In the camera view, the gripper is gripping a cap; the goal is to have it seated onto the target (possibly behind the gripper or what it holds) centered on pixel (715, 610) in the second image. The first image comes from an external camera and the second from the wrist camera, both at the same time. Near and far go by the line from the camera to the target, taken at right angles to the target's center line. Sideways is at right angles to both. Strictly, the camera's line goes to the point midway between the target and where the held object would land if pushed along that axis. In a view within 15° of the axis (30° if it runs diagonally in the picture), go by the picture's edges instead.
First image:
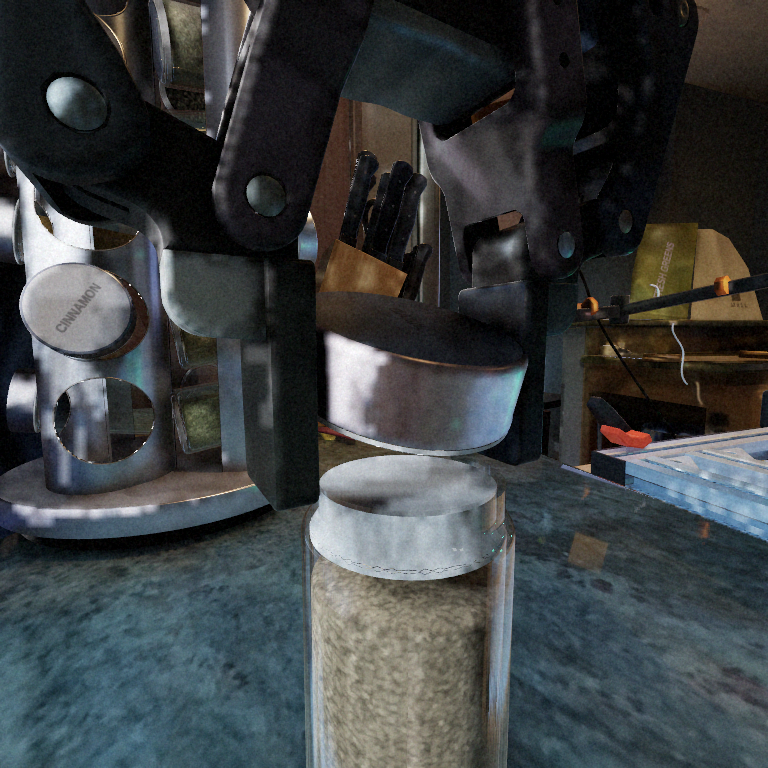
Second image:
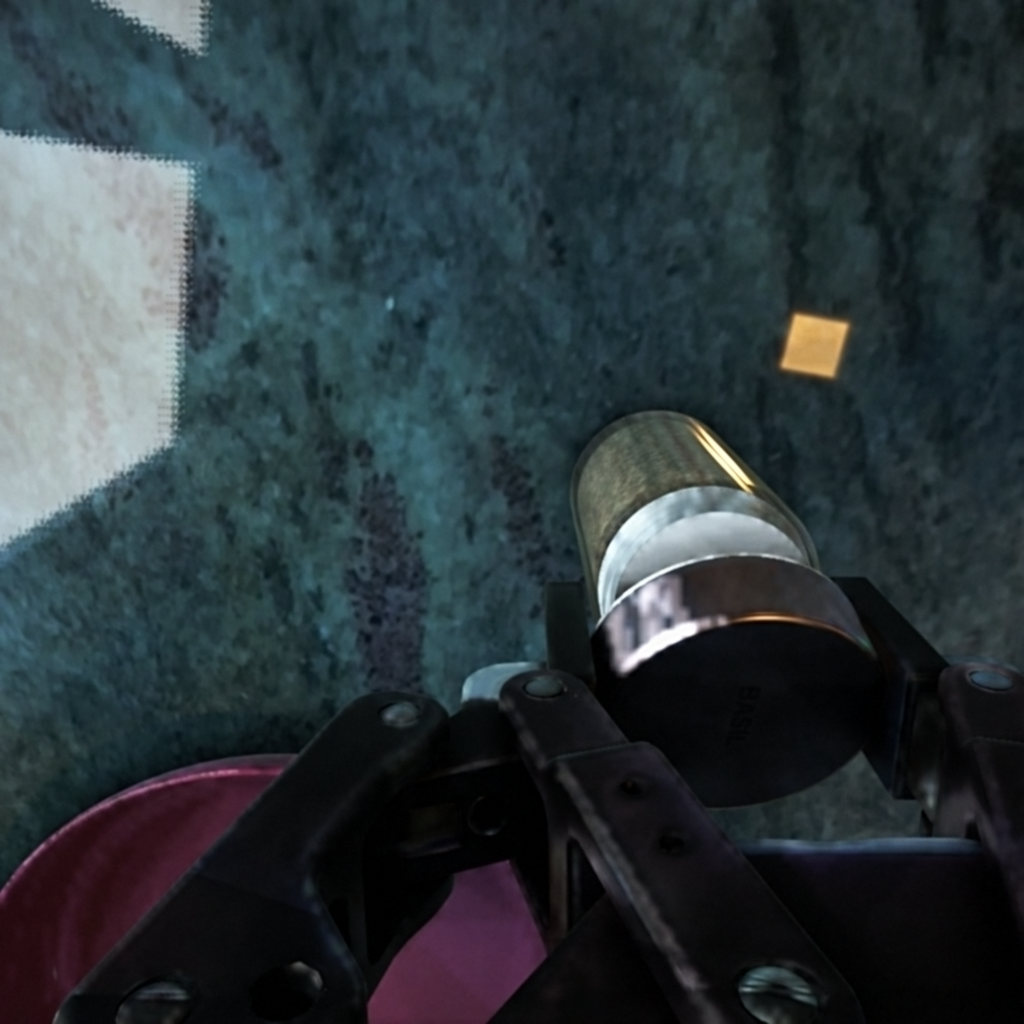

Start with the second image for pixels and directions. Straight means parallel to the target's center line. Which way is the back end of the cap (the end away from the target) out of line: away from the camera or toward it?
Away from the camera
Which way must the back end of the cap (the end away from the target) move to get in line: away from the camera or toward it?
Toward it
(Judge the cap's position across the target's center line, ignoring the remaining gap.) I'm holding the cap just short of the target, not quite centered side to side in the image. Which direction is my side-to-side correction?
Rightward.
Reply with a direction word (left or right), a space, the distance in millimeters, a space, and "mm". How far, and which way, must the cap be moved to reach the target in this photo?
right 3 mm
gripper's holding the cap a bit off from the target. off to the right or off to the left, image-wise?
to the left
